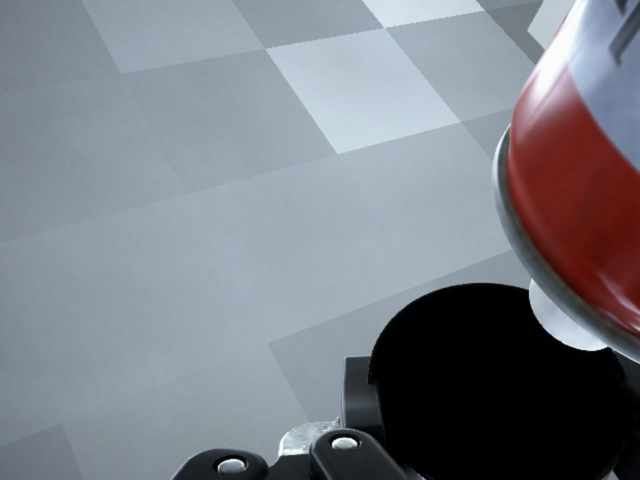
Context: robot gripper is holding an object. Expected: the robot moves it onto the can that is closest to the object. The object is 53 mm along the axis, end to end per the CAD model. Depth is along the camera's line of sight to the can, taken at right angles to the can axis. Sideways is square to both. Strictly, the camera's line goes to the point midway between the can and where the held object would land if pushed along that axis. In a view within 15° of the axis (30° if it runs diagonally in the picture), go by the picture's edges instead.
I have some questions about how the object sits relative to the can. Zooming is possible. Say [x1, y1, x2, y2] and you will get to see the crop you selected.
[280, 120, 640, 480]
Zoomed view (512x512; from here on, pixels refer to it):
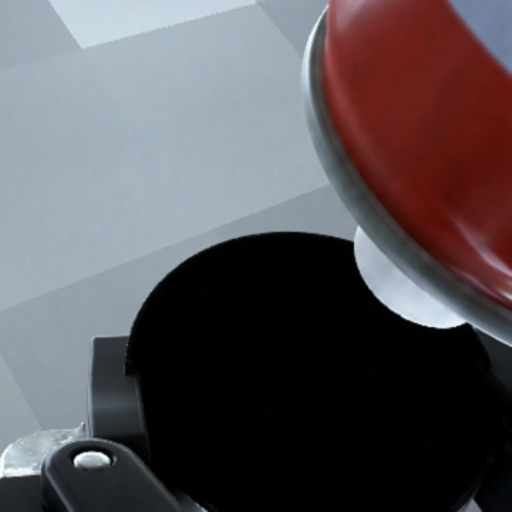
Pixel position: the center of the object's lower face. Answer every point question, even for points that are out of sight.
(308, 371)
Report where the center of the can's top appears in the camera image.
(416, 268)
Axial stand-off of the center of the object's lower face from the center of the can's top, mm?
31.4 mm
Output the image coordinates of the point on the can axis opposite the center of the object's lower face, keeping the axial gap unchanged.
(306, 380)
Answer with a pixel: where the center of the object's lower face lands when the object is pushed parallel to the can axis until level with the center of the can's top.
(418, 258)
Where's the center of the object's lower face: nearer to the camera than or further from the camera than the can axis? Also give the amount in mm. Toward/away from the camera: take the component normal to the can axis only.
Further, 1.4 mm
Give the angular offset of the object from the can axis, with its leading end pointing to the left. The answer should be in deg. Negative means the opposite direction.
16
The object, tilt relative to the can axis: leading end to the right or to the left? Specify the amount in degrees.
Left, 16°
